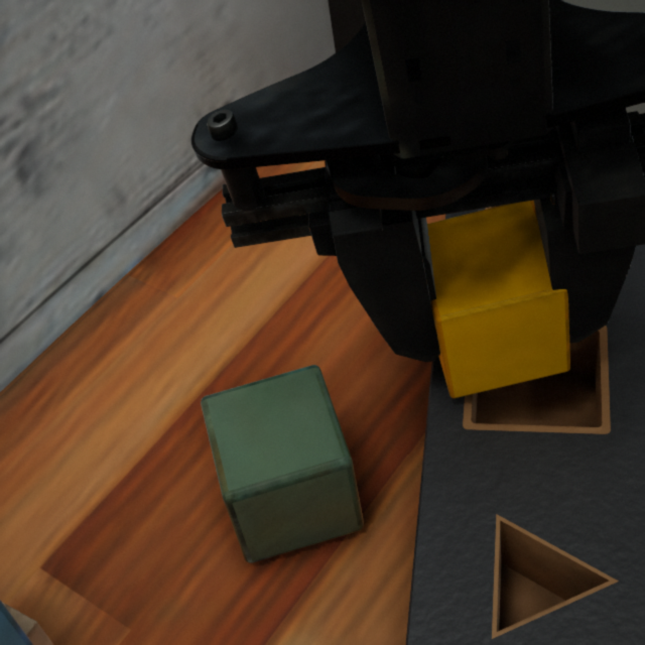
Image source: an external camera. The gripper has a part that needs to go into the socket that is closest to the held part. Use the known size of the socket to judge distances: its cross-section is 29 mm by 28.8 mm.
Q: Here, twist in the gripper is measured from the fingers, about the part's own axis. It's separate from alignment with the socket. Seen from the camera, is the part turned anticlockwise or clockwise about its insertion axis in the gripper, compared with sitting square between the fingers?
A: Anticlockwise
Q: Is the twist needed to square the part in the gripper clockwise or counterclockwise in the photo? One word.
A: clockwise
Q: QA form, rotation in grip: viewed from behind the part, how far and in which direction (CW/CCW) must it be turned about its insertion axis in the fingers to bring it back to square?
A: 7° CW
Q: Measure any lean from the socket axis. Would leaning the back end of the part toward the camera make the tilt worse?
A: Yes
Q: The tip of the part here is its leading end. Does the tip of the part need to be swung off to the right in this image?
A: No.
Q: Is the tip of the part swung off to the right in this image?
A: Yes.
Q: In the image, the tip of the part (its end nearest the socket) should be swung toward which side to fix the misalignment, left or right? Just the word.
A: left
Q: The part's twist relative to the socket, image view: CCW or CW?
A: CCW
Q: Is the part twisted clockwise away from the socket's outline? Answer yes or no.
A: No
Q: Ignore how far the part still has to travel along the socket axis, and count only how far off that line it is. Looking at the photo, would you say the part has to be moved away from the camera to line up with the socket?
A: No
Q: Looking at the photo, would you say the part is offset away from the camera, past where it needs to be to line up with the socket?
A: Yes
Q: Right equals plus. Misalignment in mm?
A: -9.3 mm
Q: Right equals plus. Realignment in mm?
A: 9.3 mm
